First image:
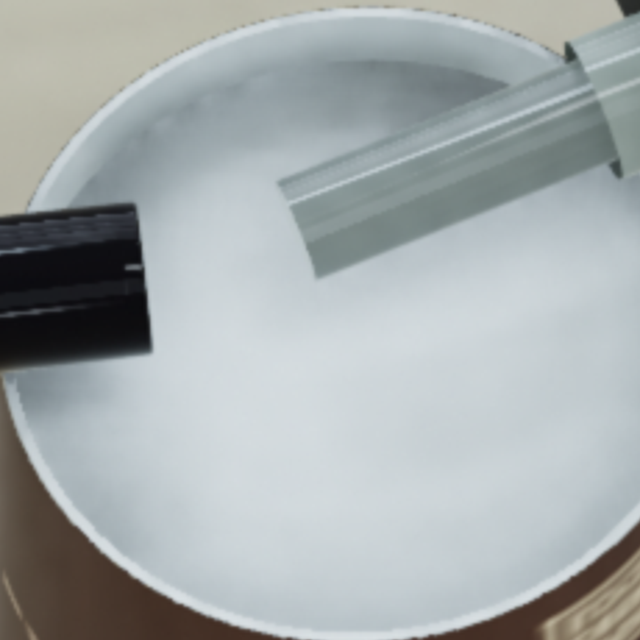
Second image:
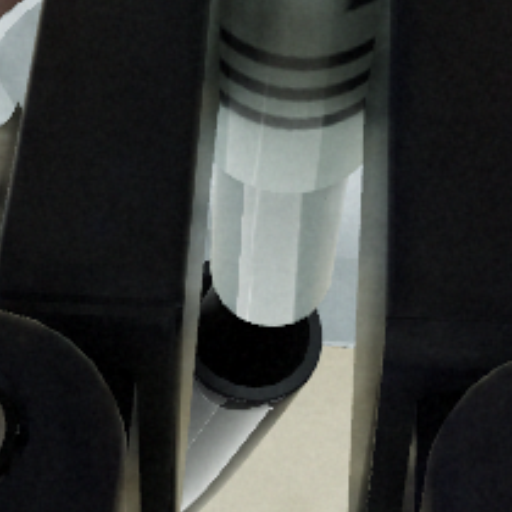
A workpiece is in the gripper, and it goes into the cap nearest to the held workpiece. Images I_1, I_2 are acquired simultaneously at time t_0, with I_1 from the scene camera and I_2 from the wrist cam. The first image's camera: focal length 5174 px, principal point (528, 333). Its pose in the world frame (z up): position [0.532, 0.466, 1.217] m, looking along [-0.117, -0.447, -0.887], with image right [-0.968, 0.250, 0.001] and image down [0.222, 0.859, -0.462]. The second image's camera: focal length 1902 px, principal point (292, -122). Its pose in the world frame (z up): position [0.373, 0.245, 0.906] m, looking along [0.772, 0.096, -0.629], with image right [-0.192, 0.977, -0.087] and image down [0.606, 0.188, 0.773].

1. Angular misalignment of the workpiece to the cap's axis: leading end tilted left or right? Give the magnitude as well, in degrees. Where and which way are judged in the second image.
right, 15.0°
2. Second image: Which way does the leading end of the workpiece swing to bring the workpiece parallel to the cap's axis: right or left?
left
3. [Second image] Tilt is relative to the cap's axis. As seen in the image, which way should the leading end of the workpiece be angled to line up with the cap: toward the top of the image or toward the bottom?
bottom
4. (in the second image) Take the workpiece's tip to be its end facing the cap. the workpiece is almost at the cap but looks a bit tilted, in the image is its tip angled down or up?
its tip is angled up.
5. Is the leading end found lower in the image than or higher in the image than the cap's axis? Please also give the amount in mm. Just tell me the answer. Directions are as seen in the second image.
lower, 1 mm
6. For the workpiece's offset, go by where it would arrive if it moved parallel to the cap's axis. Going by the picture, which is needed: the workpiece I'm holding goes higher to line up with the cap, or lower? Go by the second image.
higher
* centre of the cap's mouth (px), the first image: (145, 278)
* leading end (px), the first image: (295, 231)
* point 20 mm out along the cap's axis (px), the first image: (385, 250)
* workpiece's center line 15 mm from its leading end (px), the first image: (462, 163)
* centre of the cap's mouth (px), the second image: (247, 325)
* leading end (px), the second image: (271, 267)
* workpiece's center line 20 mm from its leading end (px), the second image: (283, 148)
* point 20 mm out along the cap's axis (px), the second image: (327, 209)
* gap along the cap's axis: 13 mm
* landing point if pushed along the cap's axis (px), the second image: (223, 338)
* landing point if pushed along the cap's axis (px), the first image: (142, 249)
